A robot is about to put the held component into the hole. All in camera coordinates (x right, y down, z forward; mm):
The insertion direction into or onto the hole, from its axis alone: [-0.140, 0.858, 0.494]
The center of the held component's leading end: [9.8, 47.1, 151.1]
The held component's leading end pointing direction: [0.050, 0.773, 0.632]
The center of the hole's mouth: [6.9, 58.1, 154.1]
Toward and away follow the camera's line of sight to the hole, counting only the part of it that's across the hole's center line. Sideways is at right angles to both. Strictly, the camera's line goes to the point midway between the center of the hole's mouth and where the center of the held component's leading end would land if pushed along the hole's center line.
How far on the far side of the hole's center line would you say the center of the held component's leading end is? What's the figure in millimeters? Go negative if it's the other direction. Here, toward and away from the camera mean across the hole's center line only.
3.1

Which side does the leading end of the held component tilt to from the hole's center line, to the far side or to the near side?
far side

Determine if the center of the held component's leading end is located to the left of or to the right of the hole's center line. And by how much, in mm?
right, 0.7 mm

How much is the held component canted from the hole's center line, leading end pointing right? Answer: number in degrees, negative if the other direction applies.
8
